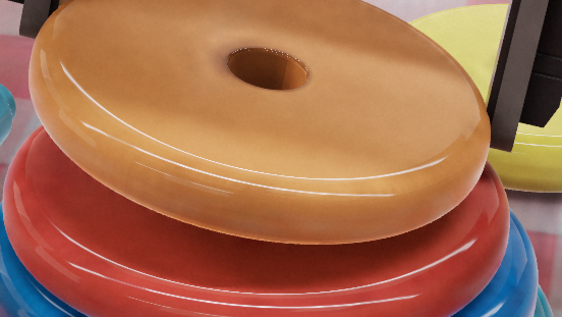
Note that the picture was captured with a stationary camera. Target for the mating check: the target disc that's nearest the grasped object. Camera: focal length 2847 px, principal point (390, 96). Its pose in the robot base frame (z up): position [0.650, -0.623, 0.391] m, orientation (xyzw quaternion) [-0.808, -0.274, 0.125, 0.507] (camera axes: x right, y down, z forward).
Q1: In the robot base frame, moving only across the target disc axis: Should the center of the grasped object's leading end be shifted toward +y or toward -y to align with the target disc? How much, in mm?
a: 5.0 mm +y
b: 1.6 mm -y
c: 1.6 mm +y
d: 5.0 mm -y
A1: c

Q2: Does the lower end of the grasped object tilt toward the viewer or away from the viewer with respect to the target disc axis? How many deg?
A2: 2° away

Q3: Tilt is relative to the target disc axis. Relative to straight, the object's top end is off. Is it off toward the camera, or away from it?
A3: toward

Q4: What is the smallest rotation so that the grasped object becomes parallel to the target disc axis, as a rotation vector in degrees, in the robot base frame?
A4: [3, -7, 0]

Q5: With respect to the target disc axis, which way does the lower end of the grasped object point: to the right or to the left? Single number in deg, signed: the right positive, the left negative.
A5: -7

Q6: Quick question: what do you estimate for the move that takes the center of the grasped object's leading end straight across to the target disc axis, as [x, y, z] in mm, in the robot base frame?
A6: [0.5, 1.6, 0.0]

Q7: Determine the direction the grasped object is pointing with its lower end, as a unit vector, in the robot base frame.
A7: [-0.12, -0.05, -0.99]

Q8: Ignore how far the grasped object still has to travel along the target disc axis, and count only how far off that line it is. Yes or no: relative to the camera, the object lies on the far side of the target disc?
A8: No
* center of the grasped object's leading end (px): (255, 127)
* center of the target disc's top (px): (259, 175)
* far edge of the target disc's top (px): (265, 66)
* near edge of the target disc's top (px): (251, 302)
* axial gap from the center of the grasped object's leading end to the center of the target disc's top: 10.9 mm
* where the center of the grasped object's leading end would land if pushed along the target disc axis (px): (252, 177)
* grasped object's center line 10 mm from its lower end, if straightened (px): (258, 80)
